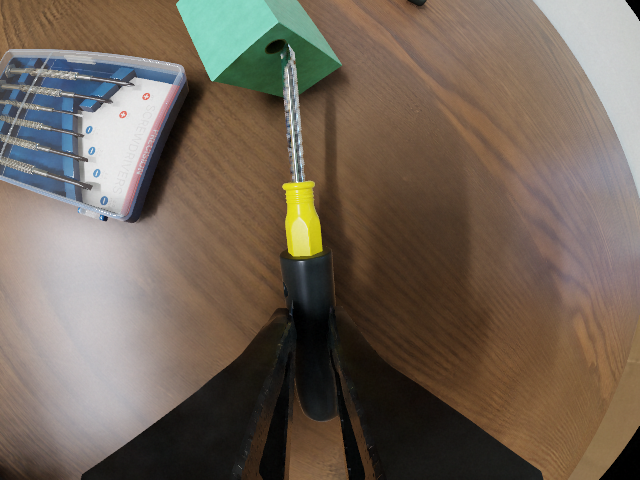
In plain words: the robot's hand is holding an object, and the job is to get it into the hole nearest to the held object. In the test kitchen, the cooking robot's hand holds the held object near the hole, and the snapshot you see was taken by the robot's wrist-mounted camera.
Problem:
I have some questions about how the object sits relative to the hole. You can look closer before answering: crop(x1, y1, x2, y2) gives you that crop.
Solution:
crop(240, 20, 370, 150)
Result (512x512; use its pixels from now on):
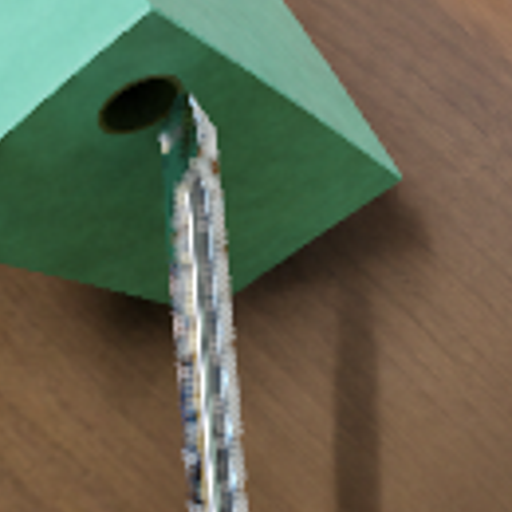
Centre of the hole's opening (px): (140, 104)
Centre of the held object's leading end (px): (185, 93)
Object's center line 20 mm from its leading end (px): (202, 309)
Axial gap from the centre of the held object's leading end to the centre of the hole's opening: 0.6 mm
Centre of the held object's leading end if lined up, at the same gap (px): (143, 109)
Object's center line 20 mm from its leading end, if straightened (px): (293, 271)
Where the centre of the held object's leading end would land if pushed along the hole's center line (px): (182, 89)
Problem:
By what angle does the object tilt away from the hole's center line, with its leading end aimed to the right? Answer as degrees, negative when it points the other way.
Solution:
23
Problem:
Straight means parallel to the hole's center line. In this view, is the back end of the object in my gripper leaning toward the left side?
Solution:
Yes
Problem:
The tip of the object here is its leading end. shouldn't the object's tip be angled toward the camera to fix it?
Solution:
no
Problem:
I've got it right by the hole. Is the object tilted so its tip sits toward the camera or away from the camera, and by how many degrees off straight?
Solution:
Tip toward the camera, 6°
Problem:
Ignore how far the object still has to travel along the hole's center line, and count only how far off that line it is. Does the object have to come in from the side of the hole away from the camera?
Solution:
Yes
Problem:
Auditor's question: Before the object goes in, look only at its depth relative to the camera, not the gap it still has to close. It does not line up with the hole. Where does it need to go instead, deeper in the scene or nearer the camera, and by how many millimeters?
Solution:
Nearer the camera, 1.1 mm
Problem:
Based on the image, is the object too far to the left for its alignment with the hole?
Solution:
No
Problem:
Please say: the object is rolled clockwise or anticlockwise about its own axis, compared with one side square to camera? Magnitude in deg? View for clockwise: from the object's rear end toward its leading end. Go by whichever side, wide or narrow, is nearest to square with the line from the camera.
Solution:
Hard to tell from this view: probably between 24 deg anticlockwise and 55 deg anticlockwise. A closer look or another angle would help.
